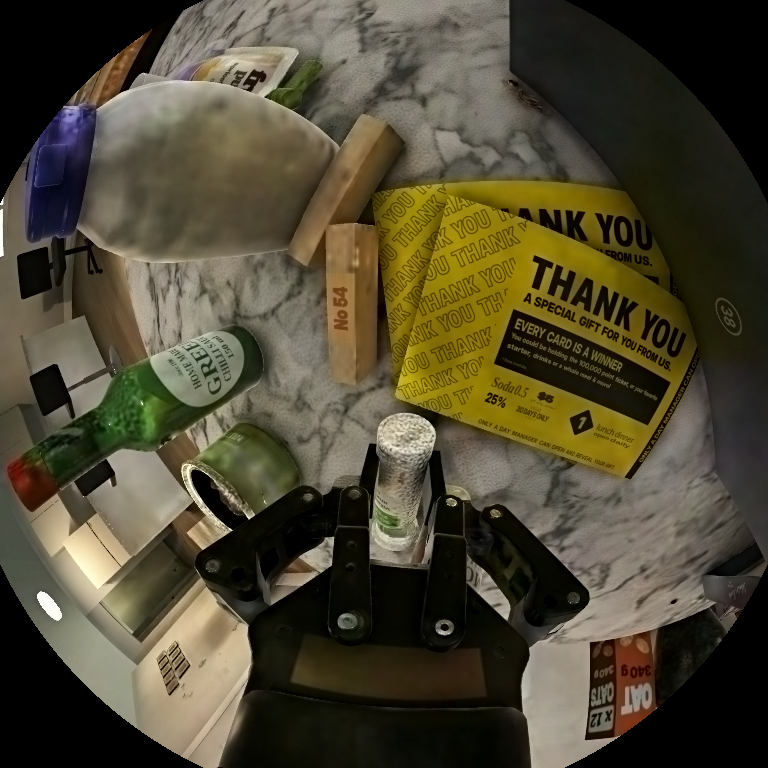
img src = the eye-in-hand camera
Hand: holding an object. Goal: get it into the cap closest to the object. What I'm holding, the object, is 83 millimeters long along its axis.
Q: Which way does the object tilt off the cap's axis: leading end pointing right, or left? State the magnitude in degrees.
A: 0 degrees
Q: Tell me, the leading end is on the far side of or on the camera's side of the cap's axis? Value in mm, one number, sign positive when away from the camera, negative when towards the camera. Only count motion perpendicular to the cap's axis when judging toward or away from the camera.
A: 2.6
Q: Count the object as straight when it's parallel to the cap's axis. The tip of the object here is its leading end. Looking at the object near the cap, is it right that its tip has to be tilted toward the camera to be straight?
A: Yes
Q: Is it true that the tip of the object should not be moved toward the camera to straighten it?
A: No
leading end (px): [394, 515]
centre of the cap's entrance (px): [397, 521]
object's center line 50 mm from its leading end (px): [400, 473]
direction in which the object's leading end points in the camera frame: [-0.05, 0.82, 0.58]
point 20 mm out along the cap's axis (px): [400, 503]
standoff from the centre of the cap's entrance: 3.0 mm
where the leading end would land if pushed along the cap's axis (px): [393, 518]
